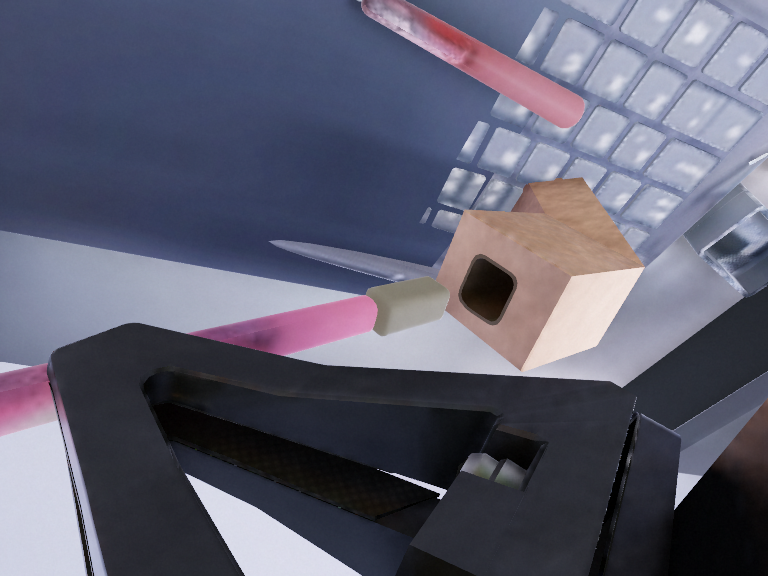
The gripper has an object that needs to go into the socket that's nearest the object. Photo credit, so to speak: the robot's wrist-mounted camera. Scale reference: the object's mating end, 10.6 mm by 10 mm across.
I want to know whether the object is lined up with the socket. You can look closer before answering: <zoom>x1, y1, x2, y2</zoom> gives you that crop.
<zoom>300, 120, 580, 400</zoom>
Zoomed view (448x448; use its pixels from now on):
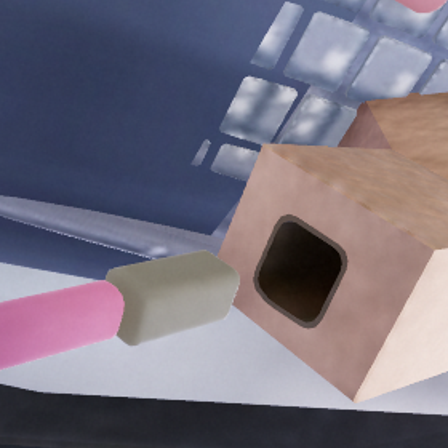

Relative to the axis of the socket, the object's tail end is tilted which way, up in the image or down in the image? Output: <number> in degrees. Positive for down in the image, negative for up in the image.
5

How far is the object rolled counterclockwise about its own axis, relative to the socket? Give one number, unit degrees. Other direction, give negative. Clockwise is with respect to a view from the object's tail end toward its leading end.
1

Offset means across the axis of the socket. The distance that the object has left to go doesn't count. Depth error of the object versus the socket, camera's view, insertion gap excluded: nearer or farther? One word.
farther

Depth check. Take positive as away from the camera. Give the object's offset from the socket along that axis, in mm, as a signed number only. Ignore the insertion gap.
+3.2

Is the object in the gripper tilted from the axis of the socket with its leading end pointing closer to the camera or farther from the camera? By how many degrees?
0°

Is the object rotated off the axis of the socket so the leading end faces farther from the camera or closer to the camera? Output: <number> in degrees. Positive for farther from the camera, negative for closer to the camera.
0
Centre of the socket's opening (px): [297, 272]
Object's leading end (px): [215, 284]
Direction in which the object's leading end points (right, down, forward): [0.72, -0.16, 0.68]
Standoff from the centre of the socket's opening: 19.4 mm
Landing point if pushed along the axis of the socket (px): [283, 274]
